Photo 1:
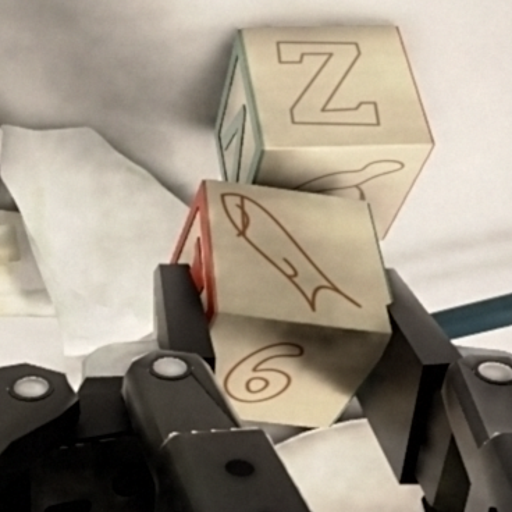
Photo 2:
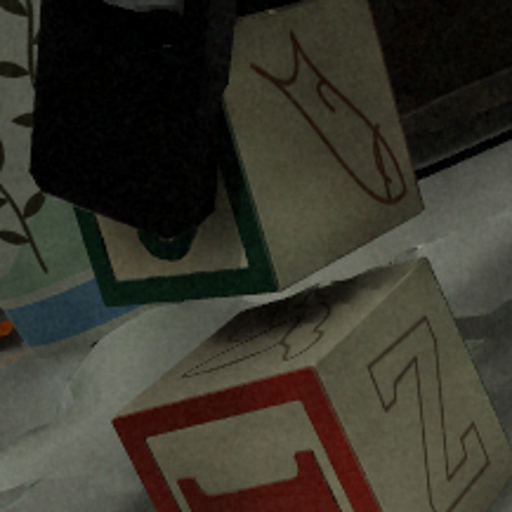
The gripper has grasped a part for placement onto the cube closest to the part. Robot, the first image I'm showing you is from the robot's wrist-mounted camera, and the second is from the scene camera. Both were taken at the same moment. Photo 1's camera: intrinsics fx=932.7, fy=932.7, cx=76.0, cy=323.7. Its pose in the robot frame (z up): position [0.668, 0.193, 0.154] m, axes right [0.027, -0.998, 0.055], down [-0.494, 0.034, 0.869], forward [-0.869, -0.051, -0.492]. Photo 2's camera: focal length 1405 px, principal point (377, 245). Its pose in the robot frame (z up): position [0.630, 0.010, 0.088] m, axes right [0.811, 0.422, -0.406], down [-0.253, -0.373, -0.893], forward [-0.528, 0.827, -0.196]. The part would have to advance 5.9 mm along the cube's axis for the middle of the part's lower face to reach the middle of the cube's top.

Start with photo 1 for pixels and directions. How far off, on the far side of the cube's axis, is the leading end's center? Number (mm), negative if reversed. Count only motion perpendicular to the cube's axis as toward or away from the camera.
0.9
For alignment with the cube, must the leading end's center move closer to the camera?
yes
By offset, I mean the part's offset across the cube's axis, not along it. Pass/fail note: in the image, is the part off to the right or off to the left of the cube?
Off to the left
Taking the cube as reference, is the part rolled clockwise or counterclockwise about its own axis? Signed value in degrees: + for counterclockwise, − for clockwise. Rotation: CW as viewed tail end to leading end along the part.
-8
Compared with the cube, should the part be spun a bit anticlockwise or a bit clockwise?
anticlockwise
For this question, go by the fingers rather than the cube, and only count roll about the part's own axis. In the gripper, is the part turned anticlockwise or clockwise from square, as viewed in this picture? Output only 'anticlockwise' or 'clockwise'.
clockwise
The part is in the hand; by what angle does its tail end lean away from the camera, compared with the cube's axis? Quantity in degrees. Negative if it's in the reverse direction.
-9
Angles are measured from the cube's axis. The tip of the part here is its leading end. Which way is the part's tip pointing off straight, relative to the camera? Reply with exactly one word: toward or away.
away
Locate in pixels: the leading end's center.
(259, 244)
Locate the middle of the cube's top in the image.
(327, 200)
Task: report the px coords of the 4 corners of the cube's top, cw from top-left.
(261, 149), (437, 144), (383, 243), (231, 247)
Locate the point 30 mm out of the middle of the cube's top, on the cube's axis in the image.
(360, 341)
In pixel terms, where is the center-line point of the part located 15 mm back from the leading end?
(268, 307)
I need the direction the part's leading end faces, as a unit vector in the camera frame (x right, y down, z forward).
[0.02, -0.80, 0.61]
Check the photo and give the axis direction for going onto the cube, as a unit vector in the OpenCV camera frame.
[-0.05, -0.87, 0.49]
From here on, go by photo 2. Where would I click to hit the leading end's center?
(267, 259)
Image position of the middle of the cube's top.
(272, 333)
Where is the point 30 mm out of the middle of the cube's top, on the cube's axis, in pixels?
(160, 100)
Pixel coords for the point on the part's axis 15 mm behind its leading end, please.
(234, 145)
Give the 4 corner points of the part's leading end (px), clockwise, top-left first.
(104, 309), (258, 232), (427, 211), (279, 294)
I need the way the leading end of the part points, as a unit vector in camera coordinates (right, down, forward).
[0.26, 0.94, 0.20]
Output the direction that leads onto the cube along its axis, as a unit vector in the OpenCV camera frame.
[0.41, 0.89, 0.20]
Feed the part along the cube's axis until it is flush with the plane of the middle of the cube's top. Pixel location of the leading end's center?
(287, 300)
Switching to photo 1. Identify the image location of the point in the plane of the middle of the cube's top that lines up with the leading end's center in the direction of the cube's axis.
(254, 219)
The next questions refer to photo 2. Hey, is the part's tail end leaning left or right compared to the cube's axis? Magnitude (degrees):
9 degrees right
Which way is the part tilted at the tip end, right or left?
Left
